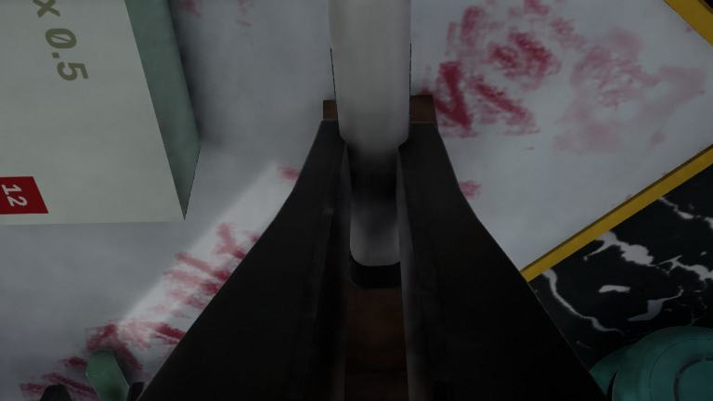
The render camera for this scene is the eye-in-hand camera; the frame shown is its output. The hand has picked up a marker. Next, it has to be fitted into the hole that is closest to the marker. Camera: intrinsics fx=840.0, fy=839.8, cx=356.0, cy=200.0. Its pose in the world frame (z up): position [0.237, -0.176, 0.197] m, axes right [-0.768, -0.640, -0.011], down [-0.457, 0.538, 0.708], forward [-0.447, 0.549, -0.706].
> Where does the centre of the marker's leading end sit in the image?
[378, 249]
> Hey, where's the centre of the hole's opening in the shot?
[380, 269]
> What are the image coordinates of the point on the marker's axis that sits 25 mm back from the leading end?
[376, 191]
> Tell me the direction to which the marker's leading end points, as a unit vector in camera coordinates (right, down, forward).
[0.04, 0.54, 0.84]
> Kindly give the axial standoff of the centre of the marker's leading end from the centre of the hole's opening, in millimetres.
1.2
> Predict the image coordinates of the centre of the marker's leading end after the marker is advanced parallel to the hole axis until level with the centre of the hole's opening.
[378, 252]
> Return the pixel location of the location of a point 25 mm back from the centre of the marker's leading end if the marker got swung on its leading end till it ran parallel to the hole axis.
[375, 172]
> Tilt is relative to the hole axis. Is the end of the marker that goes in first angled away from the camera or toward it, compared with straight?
away
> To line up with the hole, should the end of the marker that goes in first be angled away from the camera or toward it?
toward
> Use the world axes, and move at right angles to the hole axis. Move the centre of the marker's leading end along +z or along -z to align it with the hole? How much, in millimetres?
5.3 mm +z
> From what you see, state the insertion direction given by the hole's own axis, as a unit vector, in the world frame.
[-0.67, 0.74, 0.00]
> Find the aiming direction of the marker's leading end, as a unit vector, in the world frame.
[-0.65, 0.73, -0.21]
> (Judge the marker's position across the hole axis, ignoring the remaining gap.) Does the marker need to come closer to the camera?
Yes.
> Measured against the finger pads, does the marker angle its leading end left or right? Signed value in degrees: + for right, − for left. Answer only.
0
